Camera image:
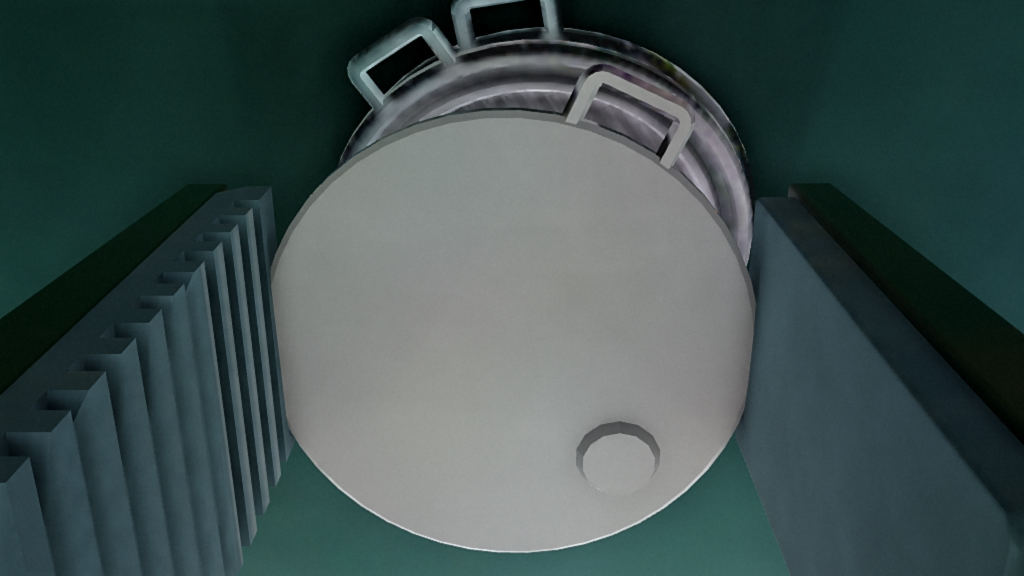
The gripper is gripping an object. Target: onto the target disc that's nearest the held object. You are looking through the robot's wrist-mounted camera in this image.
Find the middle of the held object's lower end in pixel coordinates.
x=519, y=325
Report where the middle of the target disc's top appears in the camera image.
x=527, y=230
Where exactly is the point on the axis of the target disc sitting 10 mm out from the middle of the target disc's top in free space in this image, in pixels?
x=524, y=290
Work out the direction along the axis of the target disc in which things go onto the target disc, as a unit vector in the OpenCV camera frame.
[0.04, -0.59, 0.80]
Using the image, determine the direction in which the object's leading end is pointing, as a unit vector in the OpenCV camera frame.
[0.04, -0.41, 0.91]
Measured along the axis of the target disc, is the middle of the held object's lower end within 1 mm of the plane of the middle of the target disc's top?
no
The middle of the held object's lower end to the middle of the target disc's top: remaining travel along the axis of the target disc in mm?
15.3 mm
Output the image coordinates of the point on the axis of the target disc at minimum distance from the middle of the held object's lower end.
x=522, y=327
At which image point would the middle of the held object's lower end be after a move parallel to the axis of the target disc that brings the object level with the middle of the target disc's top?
x=525, y=228
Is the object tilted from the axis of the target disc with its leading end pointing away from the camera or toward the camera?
away
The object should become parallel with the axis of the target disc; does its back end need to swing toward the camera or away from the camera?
away
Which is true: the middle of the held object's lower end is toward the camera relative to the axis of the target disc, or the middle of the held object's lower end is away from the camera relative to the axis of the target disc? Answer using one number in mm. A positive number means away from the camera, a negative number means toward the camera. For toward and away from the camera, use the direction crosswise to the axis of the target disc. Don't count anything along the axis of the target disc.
-0.2
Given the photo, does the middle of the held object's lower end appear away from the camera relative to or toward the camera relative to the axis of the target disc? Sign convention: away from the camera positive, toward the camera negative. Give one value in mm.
-0.2
